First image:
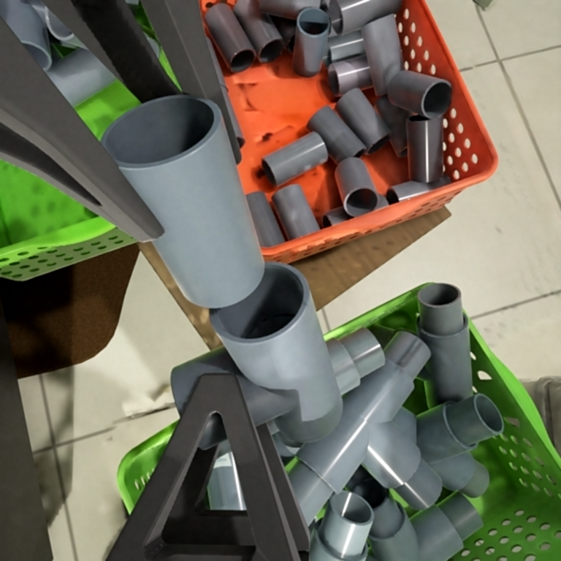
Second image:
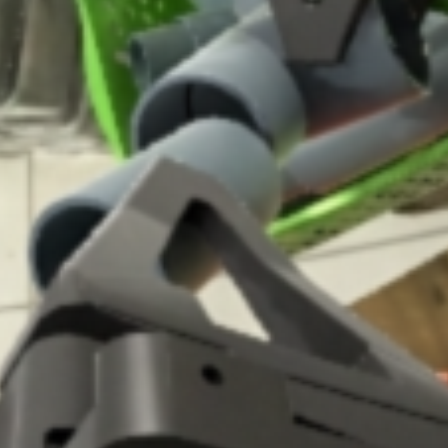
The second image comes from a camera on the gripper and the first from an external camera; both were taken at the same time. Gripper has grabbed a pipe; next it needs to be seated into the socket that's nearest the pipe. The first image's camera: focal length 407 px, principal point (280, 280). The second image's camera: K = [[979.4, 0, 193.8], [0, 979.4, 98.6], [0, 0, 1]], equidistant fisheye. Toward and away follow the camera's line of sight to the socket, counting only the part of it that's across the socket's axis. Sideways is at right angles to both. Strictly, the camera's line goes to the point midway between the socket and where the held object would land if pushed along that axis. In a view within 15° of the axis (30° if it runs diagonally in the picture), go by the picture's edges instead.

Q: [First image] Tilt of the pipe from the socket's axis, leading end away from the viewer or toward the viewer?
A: Away

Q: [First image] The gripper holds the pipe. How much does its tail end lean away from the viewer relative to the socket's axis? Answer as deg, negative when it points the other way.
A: -6

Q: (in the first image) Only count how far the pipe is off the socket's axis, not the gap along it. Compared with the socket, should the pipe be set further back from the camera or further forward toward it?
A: Further forward
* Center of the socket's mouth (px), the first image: (258, 299)
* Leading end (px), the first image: (221, 271)
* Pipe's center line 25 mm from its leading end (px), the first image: (199, 220)
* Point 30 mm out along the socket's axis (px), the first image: (231, 240)
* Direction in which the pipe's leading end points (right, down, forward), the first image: [0.15, 0.60, 0.79]
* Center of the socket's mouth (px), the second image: (200, 146)
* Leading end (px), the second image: (221, 181)
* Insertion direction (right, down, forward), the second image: [0.35, -0.30, 0.89]
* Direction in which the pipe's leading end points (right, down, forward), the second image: [0.44, -0.23, 0.87]
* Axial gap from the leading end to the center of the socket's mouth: 12.8 mm
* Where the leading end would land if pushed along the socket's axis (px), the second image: (239, 162)
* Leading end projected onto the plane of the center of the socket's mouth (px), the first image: (233, 294)

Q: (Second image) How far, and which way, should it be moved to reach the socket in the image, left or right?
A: 10.2 mm left

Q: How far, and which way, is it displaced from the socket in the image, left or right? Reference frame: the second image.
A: 10.2 mm right

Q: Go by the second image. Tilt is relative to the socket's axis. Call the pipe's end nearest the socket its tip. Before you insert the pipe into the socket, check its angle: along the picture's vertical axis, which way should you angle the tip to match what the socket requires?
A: Up

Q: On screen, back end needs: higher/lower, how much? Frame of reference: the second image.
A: Lower, 3°
